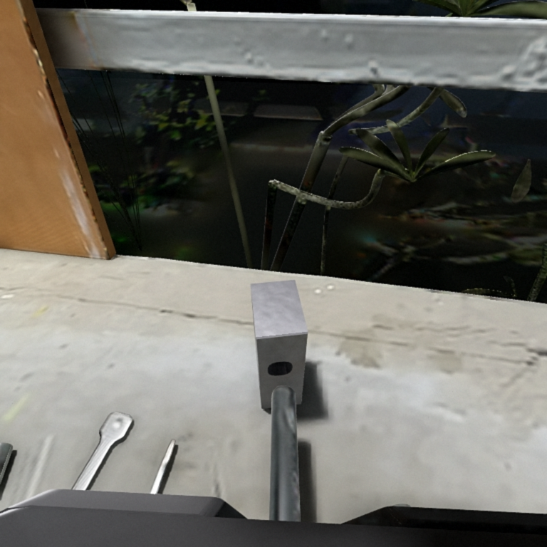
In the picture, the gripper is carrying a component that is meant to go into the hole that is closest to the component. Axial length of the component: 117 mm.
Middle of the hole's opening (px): (280, 368)
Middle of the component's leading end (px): (283, 389)
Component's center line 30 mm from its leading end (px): (284, 476)
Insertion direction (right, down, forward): [-0.12, -0.67, 0.73]
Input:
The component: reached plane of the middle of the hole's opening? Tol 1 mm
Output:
No
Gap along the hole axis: 9.5 mm
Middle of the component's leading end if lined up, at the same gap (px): (283, 390)
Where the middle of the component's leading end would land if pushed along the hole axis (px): (280, 367)
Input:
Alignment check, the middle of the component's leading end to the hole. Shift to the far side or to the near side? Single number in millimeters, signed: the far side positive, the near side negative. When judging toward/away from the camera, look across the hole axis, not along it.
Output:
+0.8
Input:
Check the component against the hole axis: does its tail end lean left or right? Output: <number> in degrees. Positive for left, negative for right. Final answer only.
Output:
+7.5
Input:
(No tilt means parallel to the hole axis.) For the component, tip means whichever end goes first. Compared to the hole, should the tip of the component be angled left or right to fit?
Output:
Left.
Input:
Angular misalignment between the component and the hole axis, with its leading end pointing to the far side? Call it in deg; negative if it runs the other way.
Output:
+5.6
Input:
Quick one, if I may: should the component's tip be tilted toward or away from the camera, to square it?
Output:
Toward
